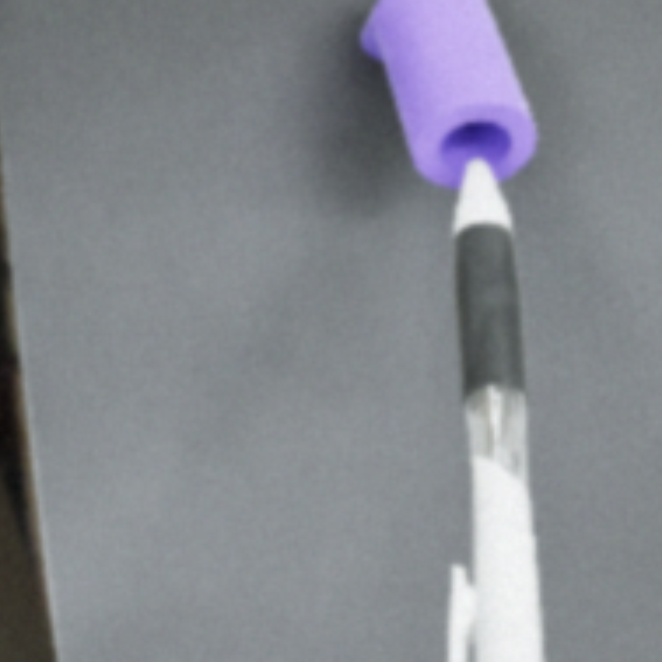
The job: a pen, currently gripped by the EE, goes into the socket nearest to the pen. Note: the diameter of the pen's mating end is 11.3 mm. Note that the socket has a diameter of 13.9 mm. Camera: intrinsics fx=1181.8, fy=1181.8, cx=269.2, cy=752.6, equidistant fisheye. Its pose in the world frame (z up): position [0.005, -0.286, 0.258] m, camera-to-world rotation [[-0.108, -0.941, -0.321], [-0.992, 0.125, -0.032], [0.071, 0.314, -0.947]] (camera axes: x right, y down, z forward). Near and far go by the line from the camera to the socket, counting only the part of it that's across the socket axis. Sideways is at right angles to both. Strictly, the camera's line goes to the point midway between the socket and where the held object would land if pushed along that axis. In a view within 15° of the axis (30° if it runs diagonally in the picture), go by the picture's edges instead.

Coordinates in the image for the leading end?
[477, 165]

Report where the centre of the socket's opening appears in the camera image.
[475, 147]

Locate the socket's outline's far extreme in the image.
[482, 170]

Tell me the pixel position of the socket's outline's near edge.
[467, 123]

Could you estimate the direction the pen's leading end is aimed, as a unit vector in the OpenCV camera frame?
[0.03, -0.97, 0.25]

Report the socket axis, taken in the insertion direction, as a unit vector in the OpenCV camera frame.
[-0.13, -0.95, 0.27]

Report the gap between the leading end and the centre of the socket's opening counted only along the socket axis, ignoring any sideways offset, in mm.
2.4

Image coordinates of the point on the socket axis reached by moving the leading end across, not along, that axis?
[478, 156]

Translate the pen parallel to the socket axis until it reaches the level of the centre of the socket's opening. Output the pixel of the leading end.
[474, 156]

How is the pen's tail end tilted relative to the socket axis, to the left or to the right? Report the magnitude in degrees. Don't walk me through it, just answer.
9.0° left

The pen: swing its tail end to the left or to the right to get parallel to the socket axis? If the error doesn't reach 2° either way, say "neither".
Right

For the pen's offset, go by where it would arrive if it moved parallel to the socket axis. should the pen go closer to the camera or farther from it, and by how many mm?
closer to the camera, 2.5 mm

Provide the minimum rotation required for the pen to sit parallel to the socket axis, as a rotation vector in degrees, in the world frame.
[5, 1, 8]

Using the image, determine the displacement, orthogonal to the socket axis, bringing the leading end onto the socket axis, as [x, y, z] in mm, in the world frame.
[1.5, 0.2, 2.1]
